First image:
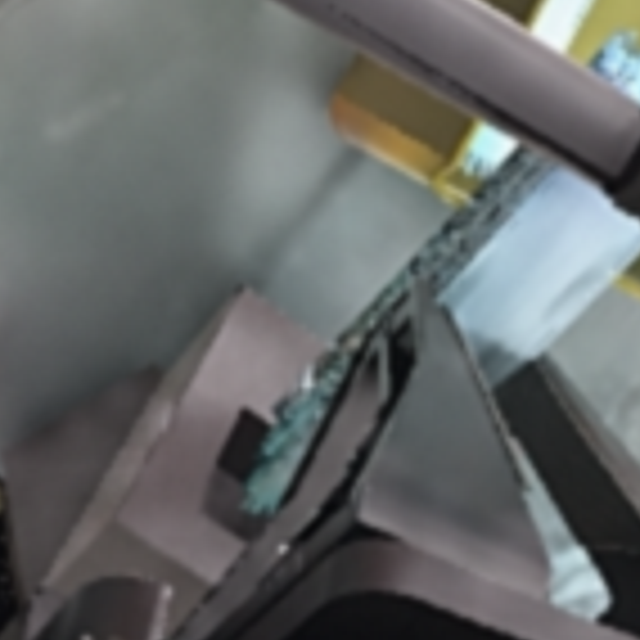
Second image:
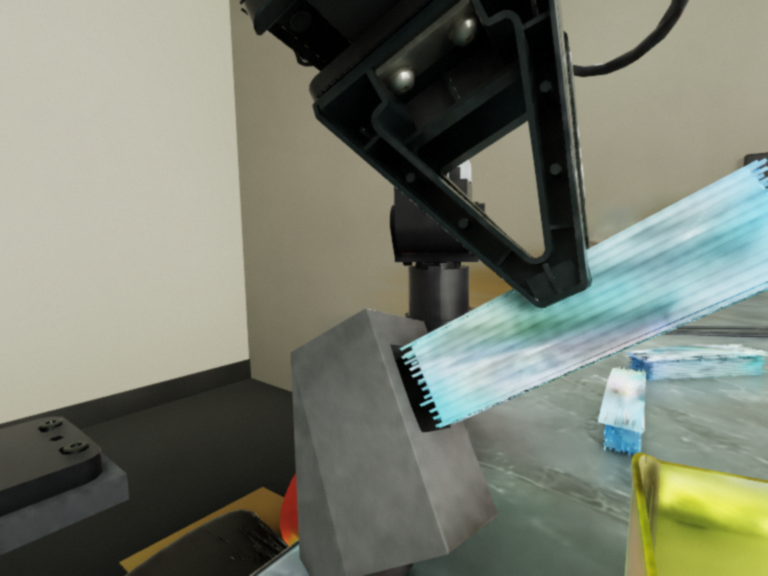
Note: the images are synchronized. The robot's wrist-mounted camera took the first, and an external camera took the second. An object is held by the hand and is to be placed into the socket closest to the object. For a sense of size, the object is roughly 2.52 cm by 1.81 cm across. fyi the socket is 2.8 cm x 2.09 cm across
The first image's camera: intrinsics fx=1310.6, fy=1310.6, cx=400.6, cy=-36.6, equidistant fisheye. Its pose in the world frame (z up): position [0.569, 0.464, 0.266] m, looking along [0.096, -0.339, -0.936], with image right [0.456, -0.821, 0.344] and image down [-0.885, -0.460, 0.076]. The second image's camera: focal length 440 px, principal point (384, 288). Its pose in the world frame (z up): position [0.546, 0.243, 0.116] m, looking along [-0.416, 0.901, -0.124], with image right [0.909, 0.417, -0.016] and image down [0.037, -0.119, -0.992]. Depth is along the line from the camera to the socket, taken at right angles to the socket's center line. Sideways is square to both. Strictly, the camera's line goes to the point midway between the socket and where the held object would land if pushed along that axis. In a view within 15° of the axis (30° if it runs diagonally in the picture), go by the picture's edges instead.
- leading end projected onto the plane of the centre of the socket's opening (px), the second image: (418, 391)
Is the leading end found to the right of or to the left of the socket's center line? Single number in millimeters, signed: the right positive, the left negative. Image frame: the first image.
+2.5
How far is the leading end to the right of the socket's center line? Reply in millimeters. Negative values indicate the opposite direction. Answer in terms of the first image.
+2.5
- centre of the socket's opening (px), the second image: (421, 386)
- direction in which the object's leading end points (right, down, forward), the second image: [-0.78, 0.48, 0.40]
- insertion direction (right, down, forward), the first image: [-0.57, 0.73, 0.39]
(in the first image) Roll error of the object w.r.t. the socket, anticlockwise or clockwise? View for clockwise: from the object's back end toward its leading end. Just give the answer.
anticlockwise
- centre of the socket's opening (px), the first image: (268, 487)
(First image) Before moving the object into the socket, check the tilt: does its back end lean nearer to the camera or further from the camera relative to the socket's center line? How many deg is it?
nearer, 1°
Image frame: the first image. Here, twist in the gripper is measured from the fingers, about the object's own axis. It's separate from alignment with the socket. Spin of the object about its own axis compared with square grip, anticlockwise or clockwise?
clockwise
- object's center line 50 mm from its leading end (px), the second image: (582, 313)
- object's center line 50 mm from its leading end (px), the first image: (460, 311)
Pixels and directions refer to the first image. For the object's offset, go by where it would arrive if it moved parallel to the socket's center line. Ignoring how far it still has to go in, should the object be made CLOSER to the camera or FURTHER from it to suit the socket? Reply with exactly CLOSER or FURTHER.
CLOSER
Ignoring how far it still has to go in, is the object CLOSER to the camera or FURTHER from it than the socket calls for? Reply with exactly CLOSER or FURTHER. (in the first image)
FURTHER
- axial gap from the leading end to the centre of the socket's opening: 3.0 mm
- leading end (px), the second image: (426, 387)
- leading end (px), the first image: (294, 482)
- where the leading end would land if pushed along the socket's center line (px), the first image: (284, 491)
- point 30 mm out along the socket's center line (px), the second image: (505, 348)
